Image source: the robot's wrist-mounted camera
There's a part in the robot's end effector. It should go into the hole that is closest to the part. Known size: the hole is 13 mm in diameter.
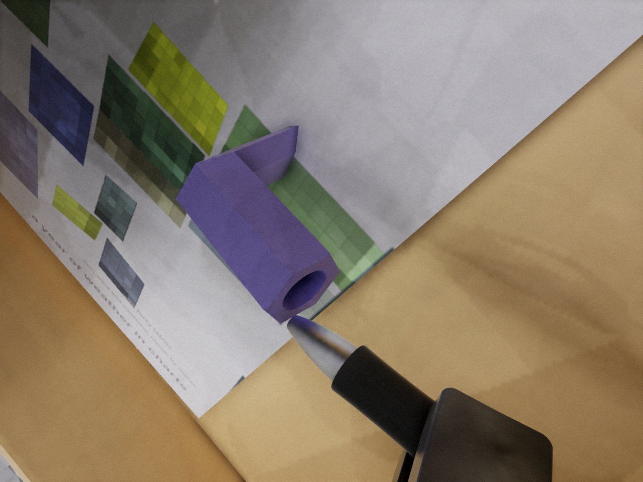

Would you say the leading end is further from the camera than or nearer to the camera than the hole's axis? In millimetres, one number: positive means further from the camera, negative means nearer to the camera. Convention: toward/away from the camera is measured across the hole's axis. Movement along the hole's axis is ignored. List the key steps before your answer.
Leading end at (291, 321), hole at (304, 290)
Gap along the axis ≈ 3.3 mm
Pushed straight in, it lands at (283, 310)
Its miss has a component of 1.1 px further from the camera
Scale that way ≈ 1.67 px/mm
Offset = 1.1 / 1.67 = 0.7 mm
Answer: 0.7
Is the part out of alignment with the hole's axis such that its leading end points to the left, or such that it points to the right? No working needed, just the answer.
left
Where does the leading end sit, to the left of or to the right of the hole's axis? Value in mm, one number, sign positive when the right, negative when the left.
-6.9
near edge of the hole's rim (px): (298, 281)
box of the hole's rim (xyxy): [282, 270, 326, 310]
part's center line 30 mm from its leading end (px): (397, 406)
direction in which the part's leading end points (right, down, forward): [-0.75, -0.52, 0.40]
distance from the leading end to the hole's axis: 6.9 mm
